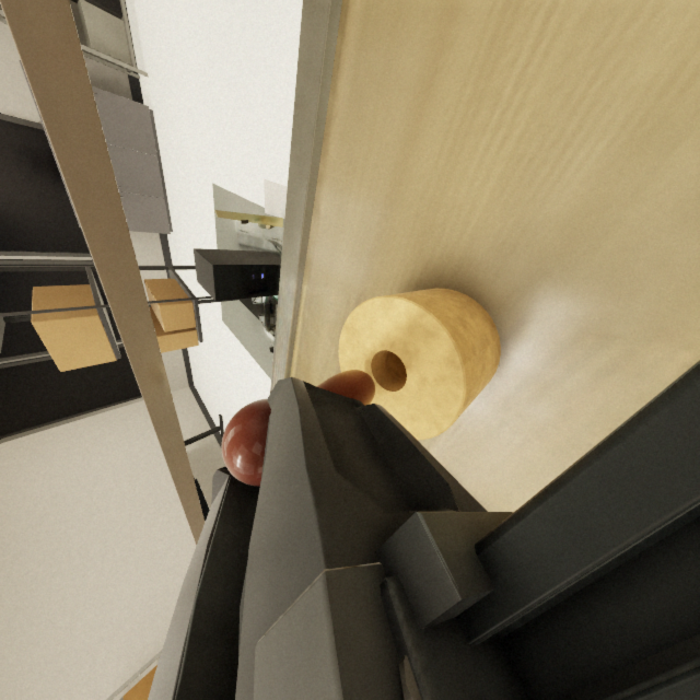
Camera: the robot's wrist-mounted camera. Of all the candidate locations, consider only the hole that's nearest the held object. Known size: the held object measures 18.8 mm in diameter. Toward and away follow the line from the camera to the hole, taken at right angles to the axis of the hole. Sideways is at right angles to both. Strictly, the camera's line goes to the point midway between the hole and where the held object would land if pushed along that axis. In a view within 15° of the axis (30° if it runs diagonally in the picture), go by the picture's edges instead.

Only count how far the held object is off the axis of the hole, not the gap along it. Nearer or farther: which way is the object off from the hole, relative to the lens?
Farther
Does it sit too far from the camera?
Yes.
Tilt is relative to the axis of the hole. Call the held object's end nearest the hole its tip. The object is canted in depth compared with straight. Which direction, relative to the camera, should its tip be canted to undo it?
Toward the camera
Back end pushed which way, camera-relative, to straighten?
Away from the camera.
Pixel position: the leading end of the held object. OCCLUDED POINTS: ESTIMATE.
(359, 387)
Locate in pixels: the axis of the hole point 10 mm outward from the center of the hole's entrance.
(374, 378)
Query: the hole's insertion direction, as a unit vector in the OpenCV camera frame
[0.70, -0.25, 0.67]
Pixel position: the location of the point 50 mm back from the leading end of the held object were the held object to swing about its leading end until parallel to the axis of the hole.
(258, 440)
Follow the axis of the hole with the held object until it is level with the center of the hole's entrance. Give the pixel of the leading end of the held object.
(372, 380)
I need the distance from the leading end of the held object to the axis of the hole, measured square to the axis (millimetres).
12.1 mm
